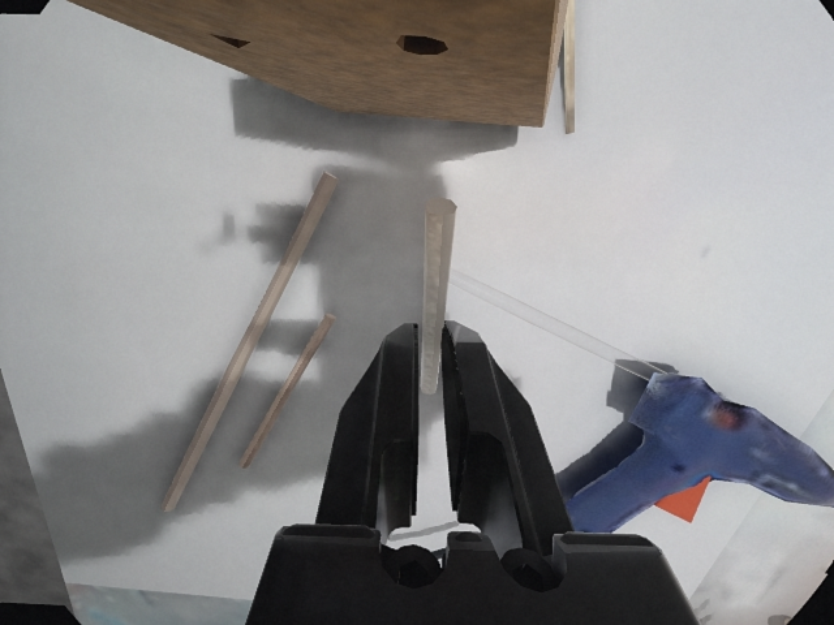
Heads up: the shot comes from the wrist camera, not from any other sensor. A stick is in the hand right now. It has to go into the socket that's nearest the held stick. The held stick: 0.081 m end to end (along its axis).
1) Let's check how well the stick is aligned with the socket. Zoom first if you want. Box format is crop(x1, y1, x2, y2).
crop(230, 0, 680, 450)
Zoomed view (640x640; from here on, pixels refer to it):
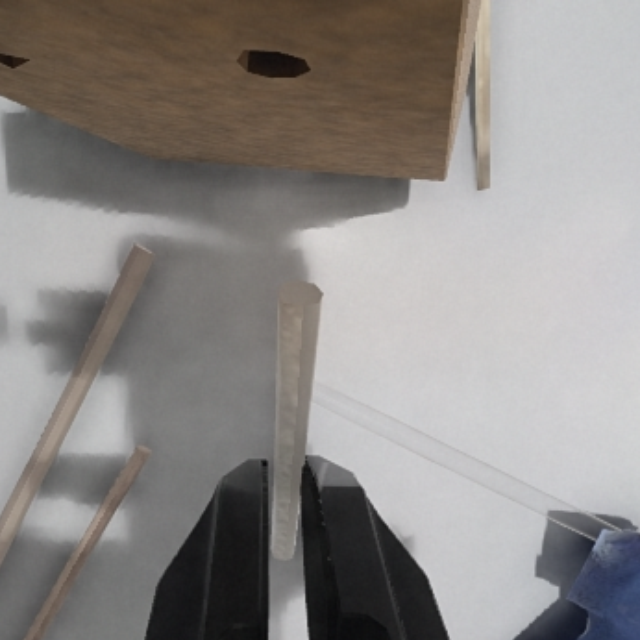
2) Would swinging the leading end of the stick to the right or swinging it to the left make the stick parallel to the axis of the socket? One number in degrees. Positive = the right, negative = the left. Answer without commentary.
5
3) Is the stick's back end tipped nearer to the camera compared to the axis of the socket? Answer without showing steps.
no
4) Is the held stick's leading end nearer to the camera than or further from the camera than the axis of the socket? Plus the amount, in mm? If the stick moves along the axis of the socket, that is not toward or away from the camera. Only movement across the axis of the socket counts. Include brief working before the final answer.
Leading end at (300, 292), socket at (272, 65)
Gap along the axis ≈ 23.9 mm
Pushed straight in, it lands at (326, 100)
Its miss has a component of 27.5 px further from the camera
Scale that way ≈ 2.75 px/mm
Offset = 27.5 / 2.75 = 10.0 mm
So: further, 10.0 mm
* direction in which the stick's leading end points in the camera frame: [0.01, -0.64, -0.77]
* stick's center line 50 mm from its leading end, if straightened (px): (262, 575)
